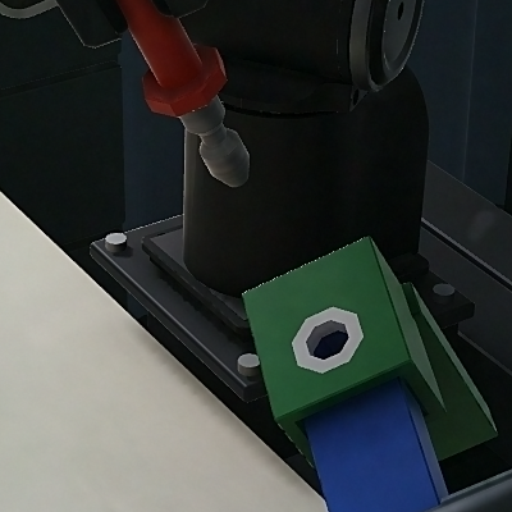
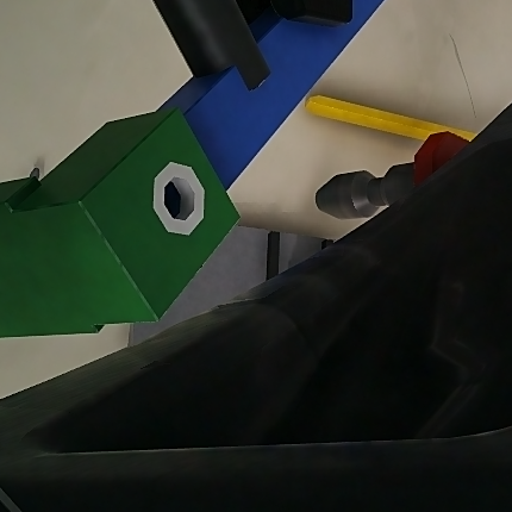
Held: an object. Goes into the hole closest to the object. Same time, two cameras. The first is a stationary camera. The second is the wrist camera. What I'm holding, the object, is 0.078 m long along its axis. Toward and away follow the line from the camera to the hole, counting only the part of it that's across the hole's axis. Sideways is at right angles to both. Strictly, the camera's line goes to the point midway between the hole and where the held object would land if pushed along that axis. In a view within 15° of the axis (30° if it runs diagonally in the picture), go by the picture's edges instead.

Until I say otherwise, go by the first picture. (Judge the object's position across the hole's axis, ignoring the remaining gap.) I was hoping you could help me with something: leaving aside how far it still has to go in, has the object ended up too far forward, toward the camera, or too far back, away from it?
back
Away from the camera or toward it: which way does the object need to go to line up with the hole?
toward
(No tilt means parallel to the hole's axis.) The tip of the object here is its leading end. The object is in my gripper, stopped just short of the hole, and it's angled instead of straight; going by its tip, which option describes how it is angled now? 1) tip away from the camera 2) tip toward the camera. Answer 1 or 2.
2
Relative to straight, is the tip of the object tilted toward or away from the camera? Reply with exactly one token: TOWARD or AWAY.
TOWARD
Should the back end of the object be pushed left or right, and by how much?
Left, 5°
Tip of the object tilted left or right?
Left
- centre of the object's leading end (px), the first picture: [238, 180]
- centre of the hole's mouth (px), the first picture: [327, 339]
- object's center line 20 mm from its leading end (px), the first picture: [184, 79]
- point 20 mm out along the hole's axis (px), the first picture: [274, 266]
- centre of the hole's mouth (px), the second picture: [179, 198]
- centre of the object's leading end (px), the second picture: [321, 200]
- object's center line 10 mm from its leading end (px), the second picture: [382, 191]
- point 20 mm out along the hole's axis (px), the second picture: [281, 184]
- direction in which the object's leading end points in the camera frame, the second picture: [-0.80, 0.13, 0.59]
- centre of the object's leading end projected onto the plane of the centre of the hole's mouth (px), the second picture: [148, 222]
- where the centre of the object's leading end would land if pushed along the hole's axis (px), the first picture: [323, 300]
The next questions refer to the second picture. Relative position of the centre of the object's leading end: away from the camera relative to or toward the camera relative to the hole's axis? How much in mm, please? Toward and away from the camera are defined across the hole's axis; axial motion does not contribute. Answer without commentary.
7.0 mm toward
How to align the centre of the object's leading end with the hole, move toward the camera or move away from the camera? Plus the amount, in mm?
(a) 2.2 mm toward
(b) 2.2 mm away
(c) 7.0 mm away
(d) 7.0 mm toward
c
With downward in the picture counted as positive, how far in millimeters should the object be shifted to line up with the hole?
-3.0 mm
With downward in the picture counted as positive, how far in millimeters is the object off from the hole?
+3.0 mm
